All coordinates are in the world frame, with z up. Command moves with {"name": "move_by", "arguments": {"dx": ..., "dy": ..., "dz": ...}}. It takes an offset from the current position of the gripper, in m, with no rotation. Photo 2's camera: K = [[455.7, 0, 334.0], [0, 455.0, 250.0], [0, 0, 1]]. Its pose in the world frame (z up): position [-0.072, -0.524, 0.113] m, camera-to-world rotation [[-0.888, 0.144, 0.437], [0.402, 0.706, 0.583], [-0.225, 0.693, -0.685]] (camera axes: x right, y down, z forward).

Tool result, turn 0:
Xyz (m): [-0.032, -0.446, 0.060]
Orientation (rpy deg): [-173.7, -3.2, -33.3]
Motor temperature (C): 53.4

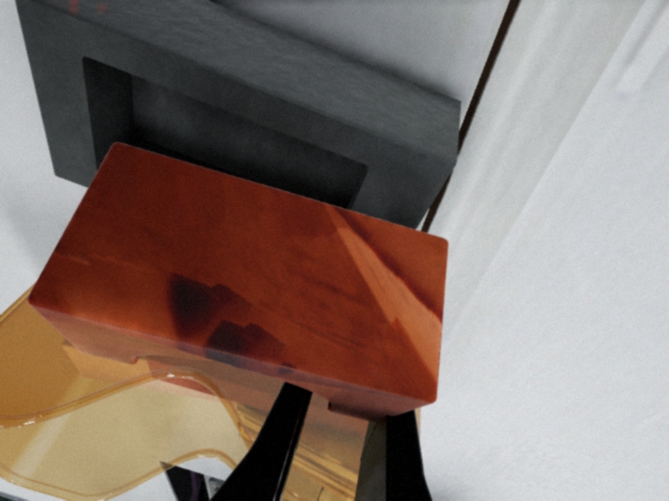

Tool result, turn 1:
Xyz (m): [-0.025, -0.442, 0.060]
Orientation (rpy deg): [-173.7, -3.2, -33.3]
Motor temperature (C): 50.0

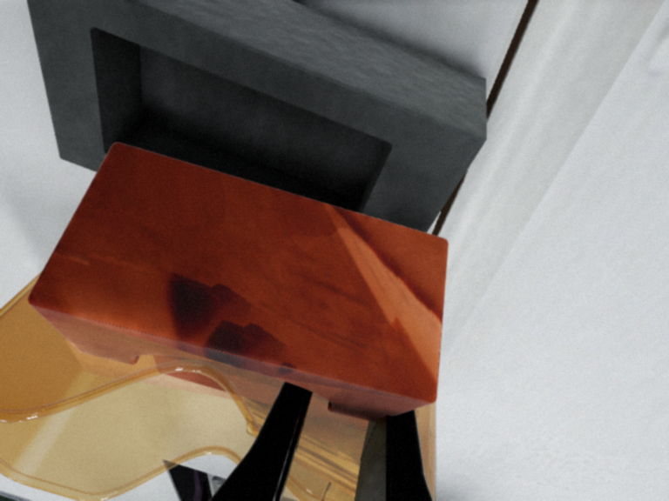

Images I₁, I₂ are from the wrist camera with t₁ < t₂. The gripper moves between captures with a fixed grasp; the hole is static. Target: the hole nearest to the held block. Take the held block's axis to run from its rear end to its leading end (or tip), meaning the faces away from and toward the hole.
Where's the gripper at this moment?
[-0.025, -0.442, 0.060]

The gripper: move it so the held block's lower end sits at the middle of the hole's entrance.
{"name": "move_by", "arguments": {"dx": 0.009, "dy": -0.013, "dz": -0.014}}

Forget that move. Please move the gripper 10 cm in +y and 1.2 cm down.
{"name": "move_by", "arguments": {"dx": 0.000, "dy": 0.100, "dz": -0.012}}

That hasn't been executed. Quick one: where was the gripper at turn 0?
[-0.032, -0.446, 0.060]
